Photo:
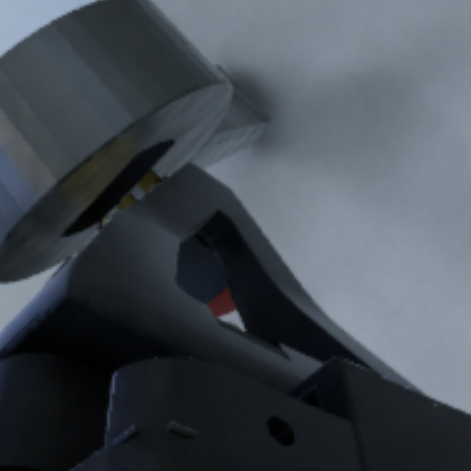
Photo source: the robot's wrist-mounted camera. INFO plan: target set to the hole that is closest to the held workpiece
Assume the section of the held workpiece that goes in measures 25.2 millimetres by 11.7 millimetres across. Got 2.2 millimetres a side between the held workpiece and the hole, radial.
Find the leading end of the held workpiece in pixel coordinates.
(123, 200)

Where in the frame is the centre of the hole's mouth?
(118, 190)

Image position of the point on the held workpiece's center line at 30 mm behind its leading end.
(227, 303)

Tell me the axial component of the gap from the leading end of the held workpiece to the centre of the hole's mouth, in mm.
1.3 mm

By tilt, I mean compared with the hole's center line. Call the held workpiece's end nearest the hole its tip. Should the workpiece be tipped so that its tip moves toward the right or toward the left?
Its tip should move toward the right.

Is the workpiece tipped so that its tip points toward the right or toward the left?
Its tip points toward the left.

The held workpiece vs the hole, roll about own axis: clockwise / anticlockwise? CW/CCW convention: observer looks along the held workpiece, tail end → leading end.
anticlockwise

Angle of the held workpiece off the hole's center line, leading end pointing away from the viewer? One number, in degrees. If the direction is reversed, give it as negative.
-5

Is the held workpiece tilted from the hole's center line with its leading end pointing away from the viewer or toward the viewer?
toward

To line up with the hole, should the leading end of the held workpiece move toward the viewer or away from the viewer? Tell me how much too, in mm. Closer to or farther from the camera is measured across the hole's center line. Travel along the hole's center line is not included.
Can't tell exactly from this view: somewhere between 10.0 mm toward and 0.0 mm. I'd look again from closer, or from another side.

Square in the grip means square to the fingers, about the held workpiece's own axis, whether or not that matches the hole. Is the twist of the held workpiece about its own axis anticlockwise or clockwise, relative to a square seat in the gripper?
anticlockwise
